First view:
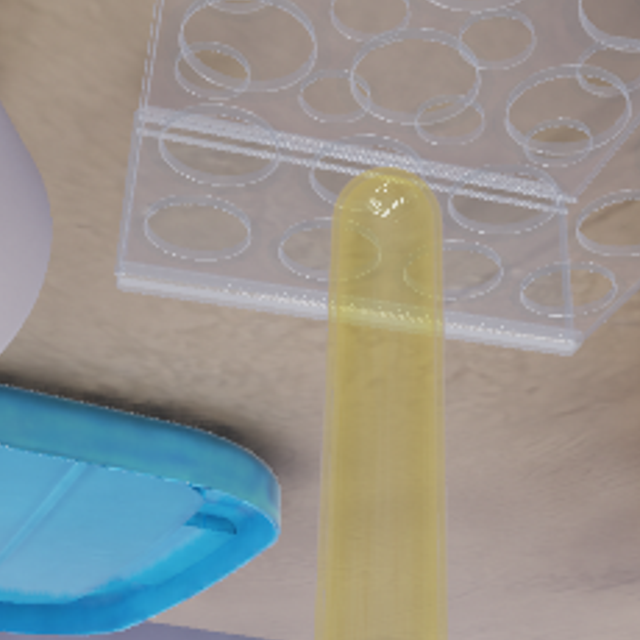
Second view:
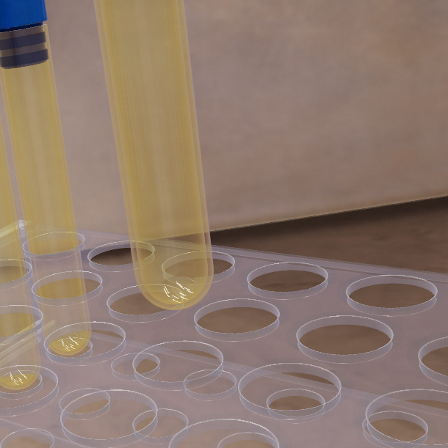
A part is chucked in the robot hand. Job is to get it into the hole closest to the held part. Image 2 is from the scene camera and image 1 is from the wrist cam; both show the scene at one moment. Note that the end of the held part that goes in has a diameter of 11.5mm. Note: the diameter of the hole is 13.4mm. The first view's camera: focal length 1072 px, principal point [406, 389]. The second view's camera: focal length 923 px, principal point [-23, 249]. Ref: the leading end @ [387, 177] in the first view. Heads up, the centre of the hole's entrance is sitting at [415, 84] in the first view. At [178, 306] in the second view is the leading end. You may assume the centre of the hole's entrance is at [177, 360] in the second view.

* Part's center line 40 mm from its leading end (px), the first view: [382, 543]
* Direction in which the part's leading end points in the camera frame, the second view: [0.19, 0.93, 0.32]
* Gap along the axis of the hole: 10.6 mm

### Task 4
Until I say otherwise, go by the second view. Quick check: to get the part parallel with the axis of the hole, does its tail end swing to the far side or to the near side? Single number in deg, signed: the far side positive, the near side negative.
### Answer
0.0
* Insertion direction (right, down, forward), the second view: [0.17, 0.93, 0.32]
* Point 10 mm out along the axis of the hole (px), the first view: [415, 160]
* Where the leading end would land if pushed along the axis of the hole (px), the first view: [388, 96]
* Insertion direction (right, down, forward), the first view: [0.00, -0.92, 0.40]

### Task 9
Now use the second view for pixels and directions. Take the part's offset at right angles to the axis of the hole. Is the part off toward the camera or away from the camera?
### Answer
toward the camera

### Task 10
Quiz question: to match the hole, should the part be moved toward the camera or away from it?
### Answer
Away from it
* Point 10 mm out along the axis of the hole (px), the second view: [170, 302]
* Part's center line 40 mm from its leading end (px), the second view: [143, 40]
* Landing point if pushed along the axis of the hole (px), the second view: [185, 369]

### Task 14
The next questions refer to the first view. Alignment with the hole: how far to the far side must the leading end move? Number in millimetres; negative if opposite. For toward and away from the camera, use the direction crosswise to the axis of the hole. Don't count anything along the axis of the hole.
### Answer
-2.0

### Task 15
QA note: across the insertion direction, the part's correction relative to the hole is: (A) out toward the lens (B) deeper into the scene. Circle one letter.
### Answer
A
